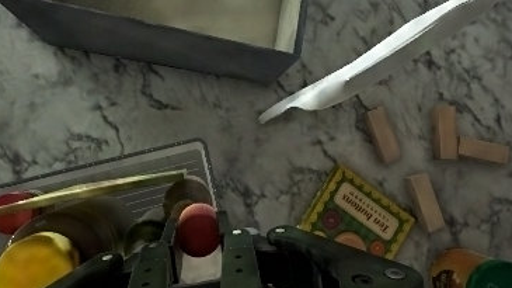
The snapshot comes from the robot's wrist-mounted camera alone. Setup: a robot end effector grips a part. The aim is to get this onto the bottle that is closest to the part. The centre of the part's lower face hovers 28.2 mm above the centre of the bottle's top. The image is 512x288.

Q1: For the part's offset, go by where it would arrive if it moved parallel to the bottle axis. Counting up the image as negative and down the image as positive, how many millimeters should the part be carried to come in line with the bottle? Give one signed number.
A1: +2.5 mm

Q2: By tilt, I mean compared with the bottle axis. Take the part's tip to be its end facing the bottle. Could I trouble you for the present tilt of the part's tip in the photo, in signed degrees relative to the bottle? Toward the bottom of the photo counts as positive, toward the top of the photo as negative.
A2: -9°
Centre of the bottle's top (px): (185, 219)
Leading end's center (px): (199, 223)
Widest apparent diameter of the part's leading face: 42 px
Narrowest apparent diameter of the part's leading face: 40 px
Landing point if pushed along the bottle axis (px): (198, 215)
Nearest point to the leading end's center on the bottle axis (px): (183, 228)
